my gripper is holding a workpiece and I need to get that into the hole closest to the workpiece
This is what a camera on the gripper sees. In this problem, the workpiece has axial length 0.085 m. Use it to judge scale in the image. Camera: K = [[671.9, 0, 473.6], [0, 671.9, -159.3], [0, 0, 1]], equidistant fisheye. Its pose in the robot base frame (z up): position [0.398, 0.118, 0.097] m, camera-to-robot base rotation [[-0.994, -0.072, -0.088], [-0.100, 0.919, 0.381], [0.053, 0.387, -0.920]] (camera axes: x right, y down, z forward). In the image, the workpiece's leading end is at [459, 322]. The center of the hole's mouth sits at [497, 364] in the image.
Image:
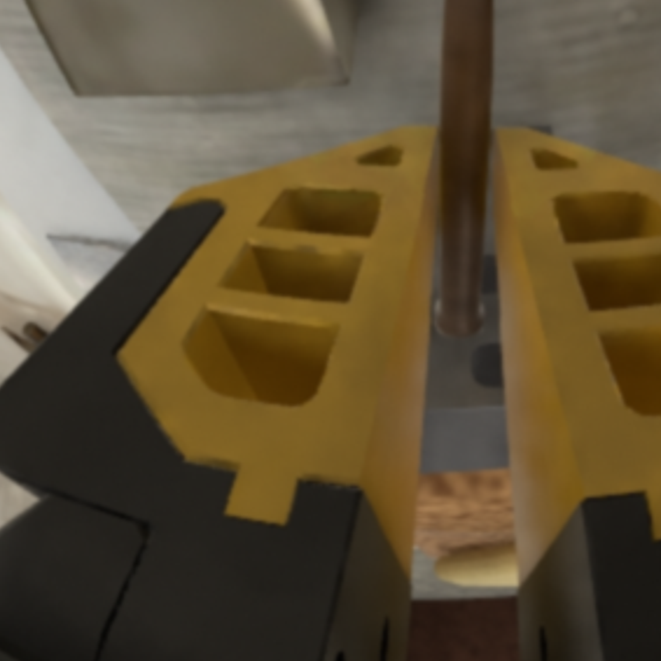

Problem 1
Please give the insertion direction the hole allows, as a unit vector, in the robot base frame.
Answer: [-0.08, 1.00, 0.00]
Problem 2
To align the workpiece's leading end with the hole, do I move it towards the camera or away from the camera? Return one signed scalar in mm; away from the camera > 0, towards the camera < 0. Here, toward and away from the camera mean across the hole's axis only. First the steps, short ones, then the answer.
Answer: Leading end at [459, 322], hole at [497, 364]
Gap along the axis ≈ 20.4 mm
Pushed straight in, it lands at [458, 364]
Its miss has a component of 2.1 px towards the camera
Scale that way ≈ 4.36 px/mm
Offset = 2.1 / 4.36 = 0.5 mm
Answer: +0.5
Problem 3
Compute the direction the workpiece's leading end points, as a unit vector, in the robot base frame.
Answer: [-0.06, 0.99, 0.15]
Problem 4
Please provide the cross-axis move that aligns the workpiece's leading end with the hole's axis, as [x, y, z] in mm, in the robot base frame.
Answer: [-7.3, -0.6, 0.4]
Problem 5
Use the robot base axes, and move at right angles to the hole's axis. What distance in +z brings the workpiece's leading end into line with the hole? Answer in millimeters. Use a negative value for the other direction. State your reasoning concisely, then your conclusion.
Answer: Move right ≈ 7.3 mm, along [-0.99, -0.08, 0.12]
Move away from the camera ≈ 0.5 mm, along [-0.12, -0.01, -0.99]
z: 7.3 × 0.12 + 0.5 × -0.99 = 0.4 mm
Answer: +0.4
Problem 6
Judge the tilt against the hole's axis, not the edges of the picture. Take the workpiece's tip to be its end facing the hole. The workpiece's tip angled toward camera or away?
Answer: toward
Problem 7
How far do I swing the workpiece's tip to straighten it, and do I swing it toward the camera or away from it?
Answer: 9°, away from the camera
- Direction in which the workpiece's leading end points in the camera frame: [-0.03, 0.97, 0.24]
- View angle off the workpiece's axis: 35°
